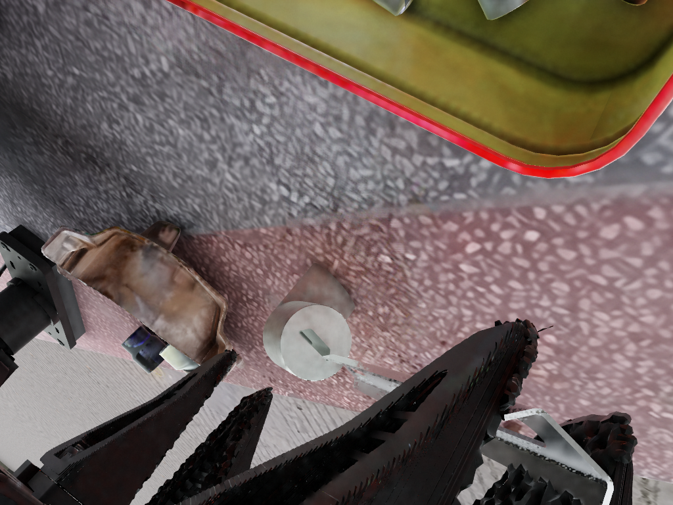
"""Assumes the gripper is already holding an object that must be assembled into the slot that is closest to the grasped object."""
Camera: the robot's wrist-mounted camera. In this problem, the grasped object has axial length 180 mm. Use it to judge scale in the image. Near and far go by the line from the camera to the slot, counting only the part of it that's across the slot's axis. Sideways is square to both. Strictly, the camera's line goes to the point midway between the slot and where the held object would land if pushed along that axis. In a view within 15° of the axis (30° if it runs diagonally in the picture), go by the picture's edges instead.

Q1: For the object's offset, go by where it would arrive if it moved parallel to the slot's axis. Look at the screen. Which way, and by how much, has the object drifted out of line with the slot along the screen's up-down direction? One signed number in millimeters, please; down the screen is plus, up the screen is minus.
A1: +7.4 mm

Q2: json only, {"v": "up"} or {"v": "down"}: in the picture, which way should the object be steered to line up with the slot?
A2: {"v": "up"}

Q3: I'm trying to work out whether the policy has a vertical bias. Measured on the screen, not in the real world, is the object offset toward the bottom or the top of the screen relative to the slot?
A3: Bottom

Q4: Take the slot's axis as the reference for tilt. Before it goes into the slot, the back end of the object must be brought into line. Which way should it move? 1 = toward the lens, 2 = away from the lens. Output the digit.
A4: 2

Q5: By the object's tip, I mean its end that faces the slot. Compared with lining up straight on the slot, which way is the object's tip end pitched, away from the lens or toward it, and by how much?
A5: Away from the lens, 13°

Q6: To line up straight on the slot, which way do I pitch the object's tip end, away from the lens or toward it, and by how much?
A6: Toward the lens, 13°

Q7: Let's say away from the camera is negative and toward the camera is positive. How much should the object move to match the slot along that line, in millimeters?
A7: +6.5 mm
